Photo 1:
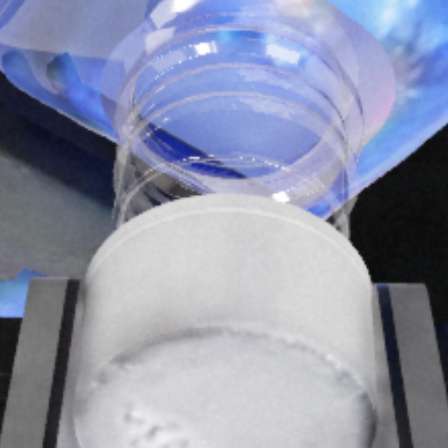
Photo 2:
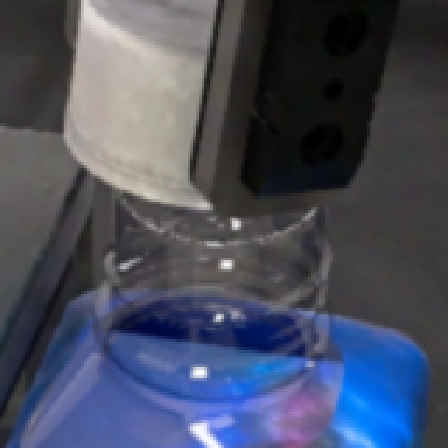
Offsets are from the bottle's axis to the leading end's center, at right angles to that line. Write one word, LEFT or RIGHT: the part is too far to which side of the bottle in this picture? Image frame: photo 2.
LEFT
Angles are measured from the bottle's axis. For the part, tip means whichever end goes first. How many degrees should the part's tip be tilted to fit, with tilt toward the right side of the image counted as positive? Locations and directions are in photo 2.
6°
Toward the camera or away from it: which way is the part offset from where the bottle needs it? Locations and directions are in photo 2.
Toward
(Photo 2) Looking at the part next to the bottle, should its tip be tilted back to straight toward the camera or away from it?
Its tip should be tilted back away from the camera.
